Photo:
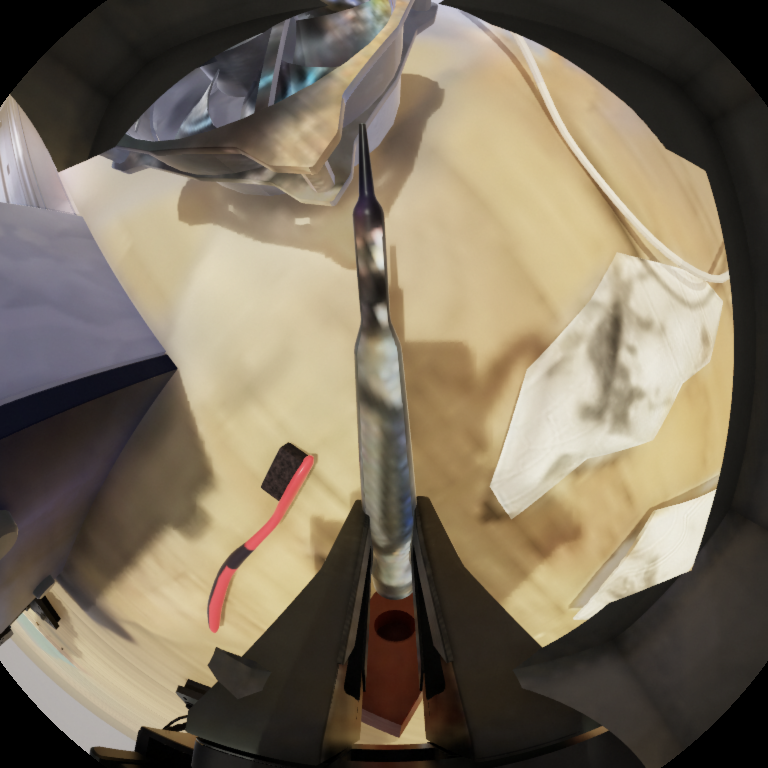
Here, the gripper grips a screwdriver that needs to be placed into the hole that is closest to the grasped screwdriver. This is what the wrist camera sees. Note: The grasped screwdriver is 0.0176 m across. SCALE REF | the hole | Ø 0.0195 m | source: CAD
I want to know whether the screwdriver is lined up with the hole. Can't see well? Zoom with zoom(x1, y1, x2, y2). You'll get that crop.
zoom(260, 458, 570, 768)
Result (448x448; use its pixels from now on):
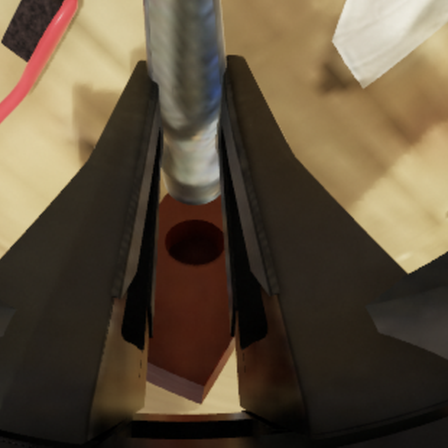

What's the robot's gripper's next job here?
Swing the screwdriver's rear end 3° right and 12° farther from the camera, pivoting on its leading end. Move the screwdriver 1 mm right and 3 mm farther from the camera. Then slide it straight in.

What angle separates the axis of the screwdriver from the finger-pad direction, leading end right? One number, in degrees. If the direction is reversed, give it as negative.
3
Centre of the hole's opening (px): x=195, y=241
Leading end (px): x=195, y=179
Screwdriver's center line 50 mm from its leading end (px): x=185, y=53
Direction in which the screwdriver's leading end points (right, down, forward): [0.06, 0.91, 0.42]
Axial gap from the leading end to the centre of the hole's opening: 36 mm
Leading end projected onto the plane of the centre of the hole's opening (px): x=192, y=249
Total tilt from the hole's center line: 12°
